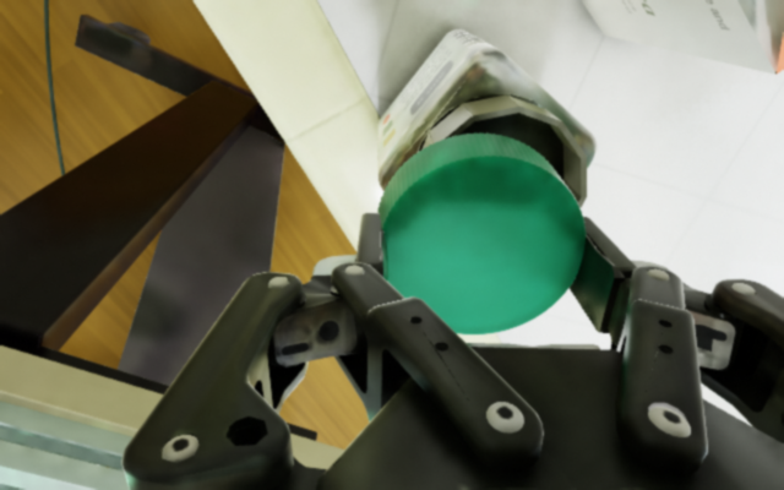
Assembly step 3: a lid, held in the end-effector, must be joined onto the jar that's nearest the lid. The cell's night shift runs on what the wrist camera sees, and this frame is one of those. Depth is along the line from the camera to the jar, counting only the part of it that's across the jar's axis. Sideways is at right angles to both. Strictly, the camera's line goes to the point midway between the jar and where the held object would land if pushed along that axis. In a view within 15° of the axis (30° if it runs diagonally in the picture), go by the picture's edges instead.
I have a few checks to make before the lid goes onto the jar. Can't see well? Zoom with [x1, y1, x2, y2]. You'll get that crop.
[300, 0, 680, 380]
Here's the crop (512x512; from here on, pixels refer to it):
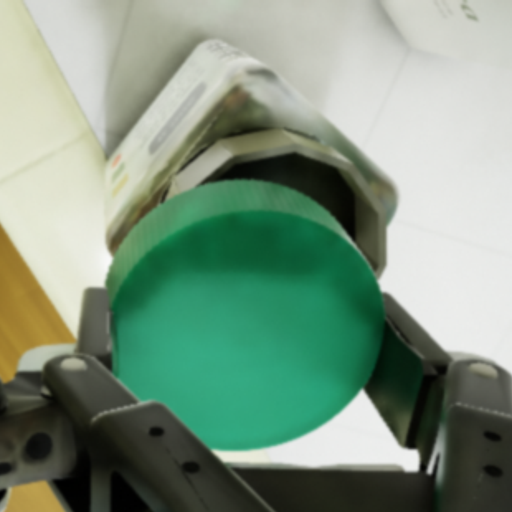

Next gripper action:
Shift the lid 14.9 mm right and 3.2 mm closer to the camera. Then guide it straight on.

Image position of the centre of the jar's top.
(273,261)

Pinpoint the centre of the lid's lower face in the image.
(230,304)

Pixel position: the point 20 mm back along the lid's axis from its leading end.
(244,343)

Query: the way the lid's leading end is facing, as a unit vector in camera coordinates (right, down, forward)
[-0.03, -0.50, 0.87]

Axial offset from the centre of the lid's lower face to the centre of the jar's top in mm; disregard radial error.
4.7 mm

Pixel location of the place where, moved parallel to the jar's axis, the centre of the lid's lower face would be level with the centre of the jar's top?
(227,296)
